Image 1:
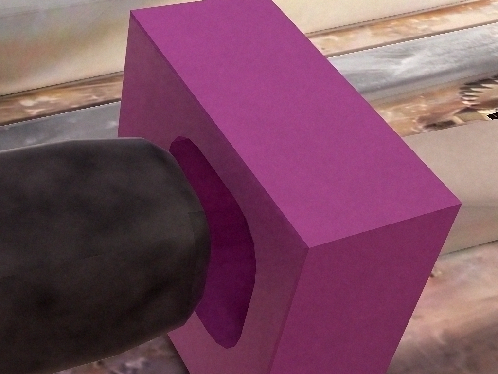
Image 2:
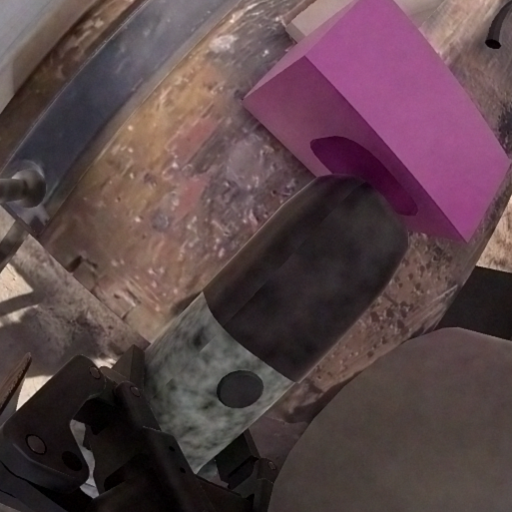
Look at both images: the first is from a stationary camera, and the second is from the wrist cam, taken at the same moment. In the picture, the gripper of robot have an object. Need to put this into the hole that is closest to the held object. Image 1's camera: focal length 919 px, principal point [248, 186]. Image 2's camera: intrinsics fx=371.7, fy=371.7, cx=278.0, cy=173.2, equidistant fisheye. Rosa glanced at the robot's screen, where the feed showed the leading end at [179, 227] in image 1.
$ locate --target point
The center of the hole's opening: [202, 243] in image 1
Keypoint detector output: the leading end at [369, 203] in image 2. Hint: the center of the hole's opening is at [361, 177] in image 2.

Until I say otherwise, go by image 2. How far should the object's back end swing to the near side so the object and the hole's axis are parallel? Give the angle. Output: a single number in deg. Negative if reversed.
-0.3

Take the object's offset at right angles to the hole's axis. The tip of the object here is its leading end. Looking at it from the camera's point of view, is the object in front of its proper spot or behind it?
front

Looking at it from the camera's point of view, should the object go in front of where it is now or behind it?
behind

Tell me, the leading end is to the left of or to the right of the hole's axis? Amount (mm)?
11.2 mm right

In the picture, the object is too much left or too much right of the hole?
Too much right

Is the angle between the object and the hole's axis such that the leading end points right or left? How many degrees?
3.6 deg right

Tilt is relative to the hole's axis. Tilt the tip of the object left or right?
Left
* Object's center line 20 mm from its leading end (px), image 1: [118, 241]
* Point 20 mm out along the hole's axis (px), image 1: [147, 258]
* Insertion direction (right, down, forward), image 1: [0.86, -0.21, 0.46]
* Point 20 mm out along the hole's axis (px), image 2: [339, 206]
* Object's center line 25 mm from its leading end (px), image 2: [336, 241]
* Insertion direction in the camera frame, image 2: [0.63, -0.75, 0.20]
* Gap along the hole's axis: 12.8 mm
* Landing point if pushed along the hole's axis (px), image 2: [383, 184]
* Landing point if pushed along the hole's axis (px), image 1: [215, 218]

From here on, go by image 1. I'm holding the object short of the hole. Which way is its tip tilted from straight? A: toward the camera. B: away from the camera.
A

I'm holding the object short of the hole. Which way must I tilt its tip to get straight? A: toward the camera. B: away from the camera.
B
